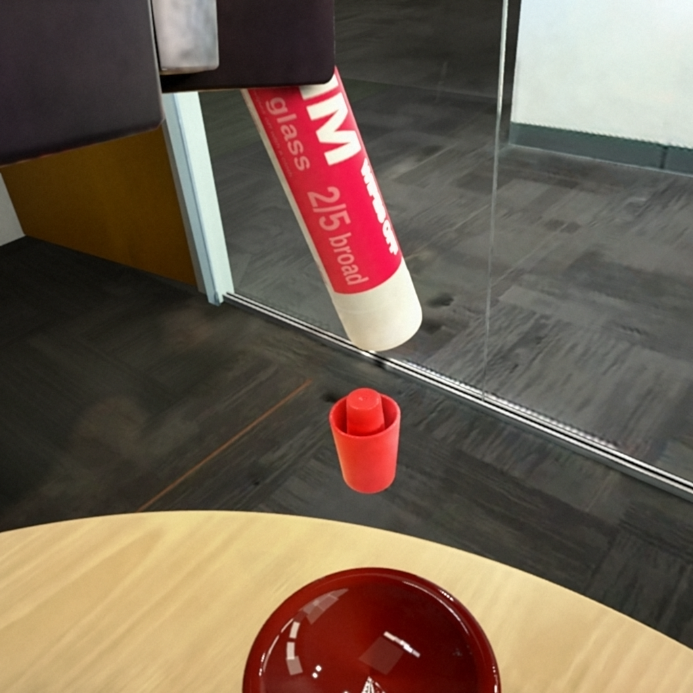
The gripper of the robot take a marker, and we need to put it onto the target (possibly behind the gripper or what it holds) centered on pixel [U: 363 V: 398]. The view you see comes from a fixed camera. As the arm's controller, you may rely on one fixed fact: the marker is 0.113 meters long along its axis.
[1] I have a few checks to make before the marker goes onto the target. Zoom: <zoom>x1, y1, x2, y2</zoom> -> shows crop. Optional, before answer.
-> <zoom>260, 150, 540, 430</zoom>
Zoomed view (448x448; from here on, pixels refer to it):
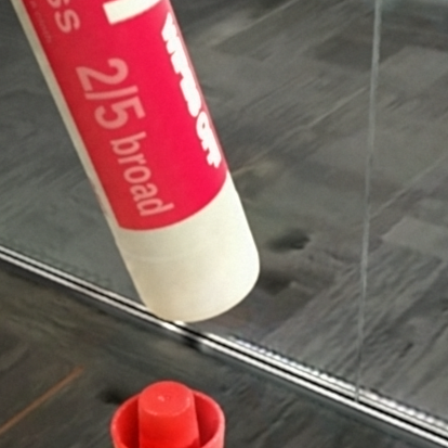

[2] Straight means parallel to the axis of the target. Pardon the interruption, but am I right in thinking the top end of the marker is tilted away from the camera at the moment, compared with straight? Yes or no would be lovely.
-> No

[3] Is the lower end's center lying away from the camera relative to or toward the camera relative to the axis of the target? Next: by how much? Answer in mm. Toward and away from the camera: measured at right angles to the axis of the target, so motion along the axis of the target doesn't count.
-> 4.9 mm toward

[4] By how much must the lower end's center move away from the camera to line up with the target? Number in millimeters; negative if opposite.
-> 4.9

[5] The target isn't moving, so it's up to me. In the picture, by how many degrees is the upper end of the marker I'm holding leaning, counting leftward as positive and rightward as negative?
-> 15°

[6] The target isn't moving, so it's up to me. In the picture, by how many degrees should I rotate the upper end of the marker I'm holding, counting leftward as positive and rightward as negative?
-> -15°

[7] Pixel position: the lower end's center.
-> (200, 280)

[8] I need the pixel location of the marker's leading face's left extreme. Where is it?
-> (142, 295)

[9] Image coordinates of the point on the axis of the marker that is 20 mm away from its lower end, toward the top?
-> (158, 172)

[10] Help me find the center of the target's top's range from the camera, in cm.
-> 17.6 cm

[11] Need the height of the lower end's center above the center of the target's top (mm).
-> 25.5

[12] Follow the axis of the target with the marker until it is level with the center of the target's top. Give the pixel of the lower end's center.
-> (206, 414)

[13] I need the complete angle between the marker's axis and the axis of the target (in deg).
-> 17
